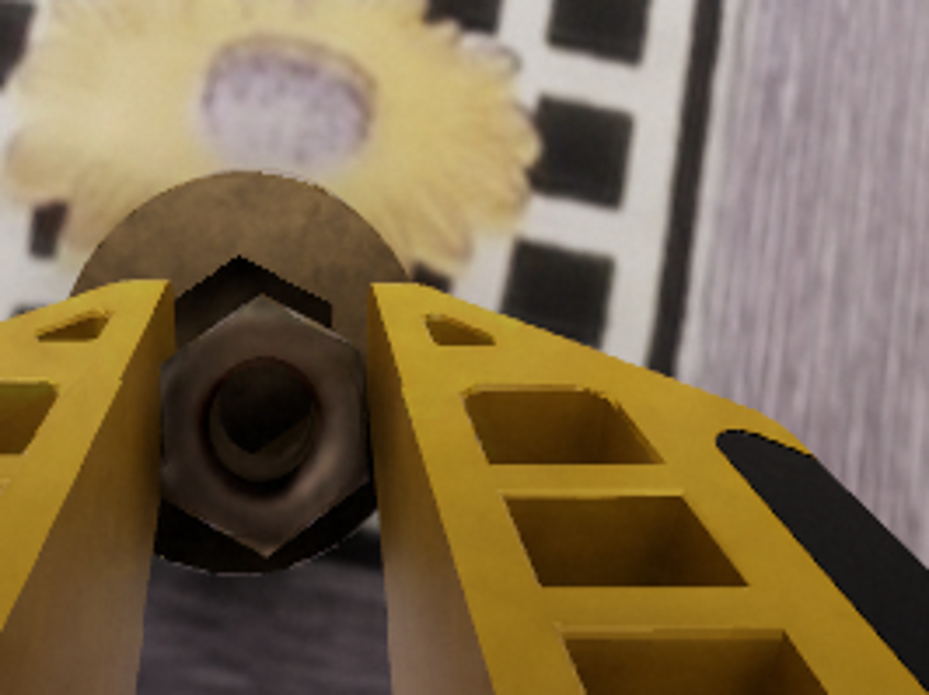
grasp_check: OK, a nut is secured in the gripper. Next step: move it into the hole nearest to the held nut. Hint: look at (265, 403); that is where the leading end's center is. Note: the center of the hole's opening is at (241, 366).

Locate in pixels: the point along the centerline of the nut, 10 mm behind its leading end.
(262, 418)
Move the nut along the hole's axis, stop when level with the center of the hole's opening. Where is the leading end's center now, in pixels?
(265, 397)
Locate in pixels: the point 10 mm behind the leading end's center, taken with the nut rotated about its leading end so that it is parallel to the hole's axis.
(262, 432)
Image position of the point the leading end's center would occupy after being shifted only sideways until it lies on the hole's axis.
(240, 371)
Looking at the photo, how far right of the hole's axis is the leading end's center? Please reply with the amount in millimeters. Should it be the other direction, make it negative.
2.5
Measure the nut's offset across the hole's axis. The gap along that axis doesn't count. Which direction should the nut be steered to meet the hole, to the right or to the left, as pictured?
It should be steered to the left.
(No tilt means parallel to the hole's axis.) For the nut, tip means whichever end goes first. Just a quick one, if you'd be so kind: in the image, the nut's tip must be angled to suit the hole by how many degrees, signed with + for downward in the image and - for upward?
-7°
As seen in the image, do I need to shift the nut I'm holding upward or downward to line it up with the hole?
upward
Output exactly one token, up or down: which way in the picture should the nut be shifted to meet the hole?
up
